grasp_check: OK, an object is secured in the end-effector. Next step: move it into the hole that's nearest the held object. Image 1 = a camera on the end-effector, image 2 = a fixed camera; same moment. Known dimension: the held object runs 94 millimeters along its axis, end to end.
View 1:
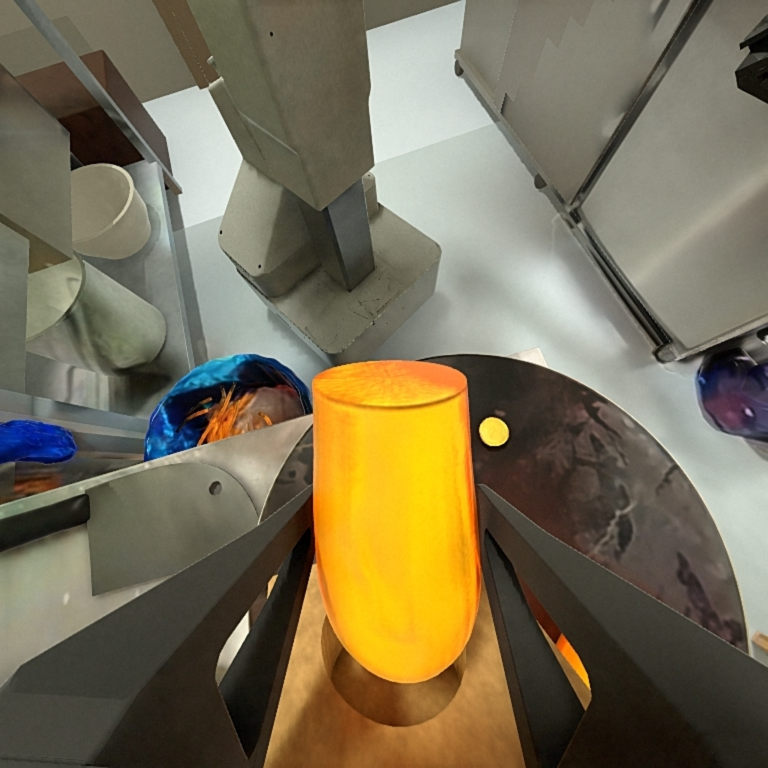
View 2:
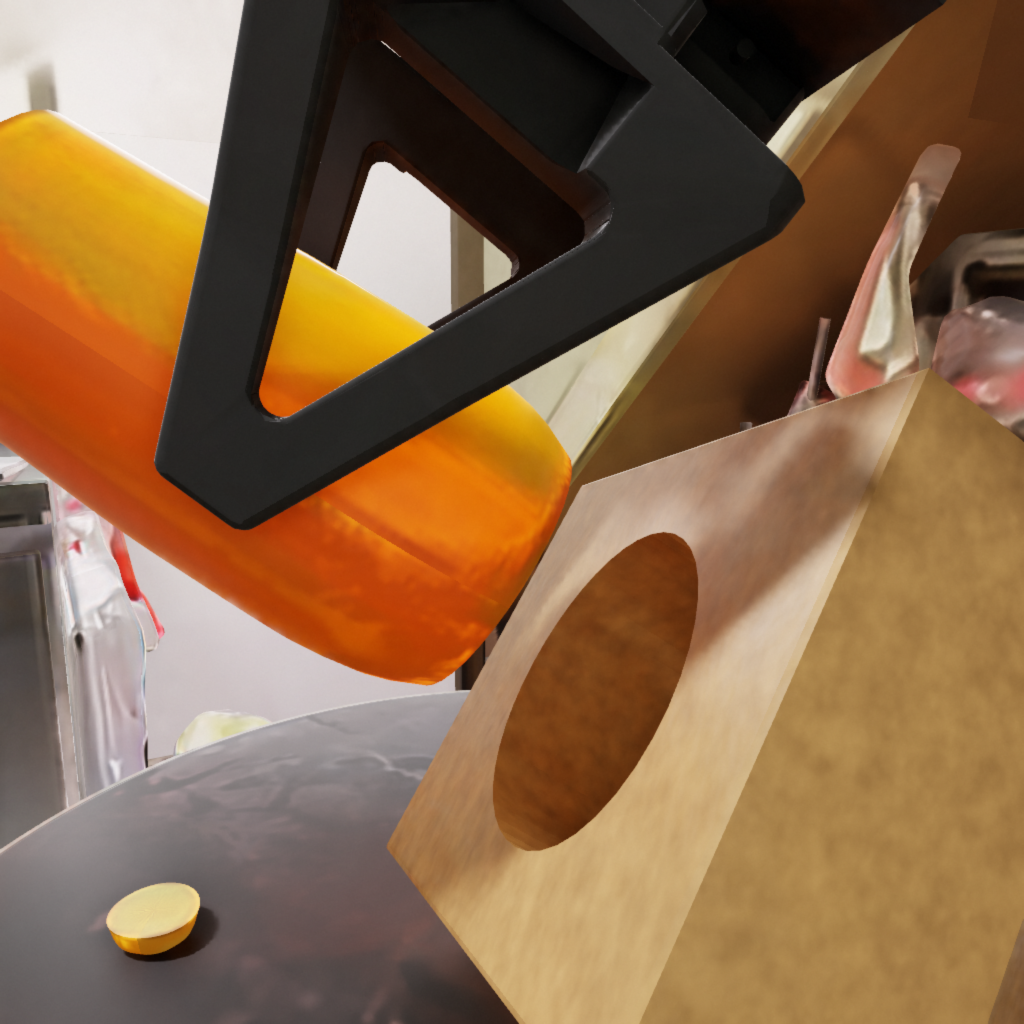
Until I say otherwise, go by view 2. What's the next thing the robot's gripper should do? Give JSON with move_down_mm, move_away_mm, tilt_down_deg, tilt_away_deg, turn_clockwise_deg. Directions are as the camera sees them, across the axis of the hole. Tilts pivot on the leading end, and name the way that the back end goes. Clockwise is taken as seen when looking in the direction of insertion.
{"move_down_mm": 8.3, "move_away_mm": -2.8, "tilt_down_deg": 1, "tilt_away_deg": 0, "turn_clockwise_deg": 0}
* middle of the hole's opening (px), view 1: [391, 633]
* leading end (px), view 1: [399, 609]
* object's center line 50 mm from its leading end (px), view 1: [393, 502]
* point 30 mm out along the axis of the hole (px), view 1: [388, 580]
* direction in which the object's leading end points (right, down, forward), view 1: [0.05, 0.95, 0.30]
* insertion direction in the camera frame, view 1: [0.05, 0.96, 0.29]
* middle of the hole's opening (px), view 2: [590, 679]
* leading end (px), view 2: [494, 563]
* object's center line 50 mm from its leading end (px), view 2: [238, 399]
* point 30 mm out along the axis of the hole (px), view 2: [446, 591]
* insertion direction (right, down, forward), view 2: [0.82, 0.53, 0.22]
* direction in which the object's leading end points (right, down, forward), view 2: [0.81, 0.54, 0.23]
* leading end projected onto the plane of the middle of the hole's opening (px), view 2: [609, 635]
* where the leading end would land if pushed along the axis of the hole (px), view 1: [400, 653]
